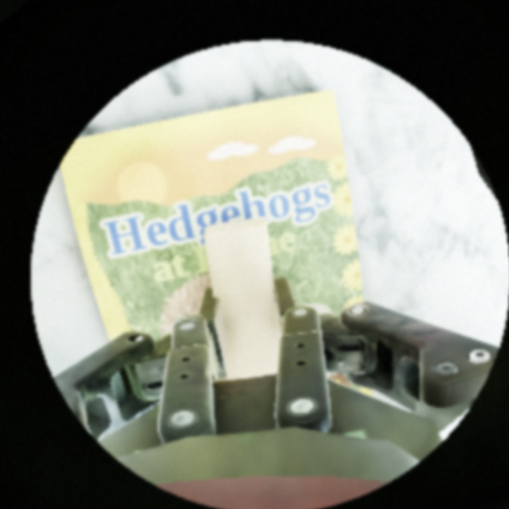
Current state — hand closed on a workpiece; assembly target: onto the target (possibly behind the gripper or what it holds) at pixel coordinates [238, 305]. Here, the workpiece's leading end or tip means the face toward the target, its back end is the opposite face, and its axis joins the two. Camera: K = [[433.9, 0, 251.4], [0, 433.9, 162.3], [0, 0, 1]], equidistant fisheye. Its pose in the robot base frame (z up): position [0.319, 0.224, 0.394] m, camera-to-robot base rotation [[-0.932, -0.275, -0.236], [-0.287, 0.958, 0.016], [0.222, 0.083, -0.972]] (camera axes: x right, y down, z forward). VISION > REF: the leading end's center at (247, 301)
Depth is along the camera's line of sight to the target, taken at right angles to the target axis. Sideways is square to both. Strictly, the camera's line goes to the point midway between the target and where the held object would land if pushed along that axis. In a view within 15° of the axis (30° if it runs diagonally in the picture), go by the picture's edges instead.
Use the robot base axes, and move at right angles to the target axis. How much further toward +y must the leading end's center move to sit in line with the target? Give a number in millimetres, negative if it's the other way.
8.3
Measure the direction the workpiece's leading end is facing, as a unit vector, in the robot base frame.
[-0.20, -0.06, -0.98]
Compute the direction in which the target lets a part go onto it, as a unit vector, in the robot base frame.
[0.00, 0.00, -1.00]
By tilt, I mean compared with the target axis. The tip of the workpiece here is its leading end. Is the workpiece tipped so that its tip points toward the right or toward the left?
Its tip points toward the right.
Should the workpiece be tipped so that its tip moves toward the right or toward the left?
Its tip should move toward the left.
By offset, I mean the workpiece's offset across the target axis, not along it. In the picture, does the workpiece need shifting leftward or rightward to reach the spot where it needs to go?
It needs shifting leftward.
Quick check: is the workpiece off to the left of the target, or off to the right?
It's off to the right.
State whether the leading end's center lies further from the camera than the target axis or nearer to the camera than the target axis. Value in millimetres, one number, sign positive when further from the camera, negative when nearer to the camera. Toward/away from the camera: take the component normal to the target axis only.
-7.1
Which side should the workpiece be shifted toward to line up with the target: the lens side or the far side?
the far side
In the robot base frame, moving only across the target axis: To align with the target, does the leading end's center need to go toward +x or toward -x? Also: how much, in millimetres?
1.4 mm -x
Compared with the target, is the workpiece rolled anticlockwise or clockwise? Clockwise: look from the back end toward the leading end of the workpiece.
Clockwise
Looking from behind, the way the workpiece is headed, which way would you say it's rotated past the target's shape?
Clockwise.
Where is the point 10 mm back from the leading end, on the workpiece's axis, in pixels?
(247, 310)
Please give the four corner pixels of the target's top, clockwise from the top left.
(54, 142), (334, 88), (373, 405), (159, 468)
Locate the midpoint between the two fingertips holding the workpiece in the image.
(248, 303)
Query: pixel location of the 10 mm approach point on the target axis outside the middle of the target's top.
(242, 314)
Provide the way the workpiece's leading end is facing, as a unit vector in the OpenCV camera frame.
[-0.01, -0.09, 1.00]
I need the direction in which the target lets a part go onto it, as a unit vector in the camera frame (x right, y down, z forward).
[-0.22, -0.08, 0.97]
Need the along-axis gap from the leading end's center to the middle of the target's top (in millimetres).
15.1
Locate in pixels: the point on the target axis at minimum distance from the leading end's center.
(245, 318)
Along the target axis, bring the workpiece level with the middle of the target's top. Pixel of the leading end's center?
(240, 289)
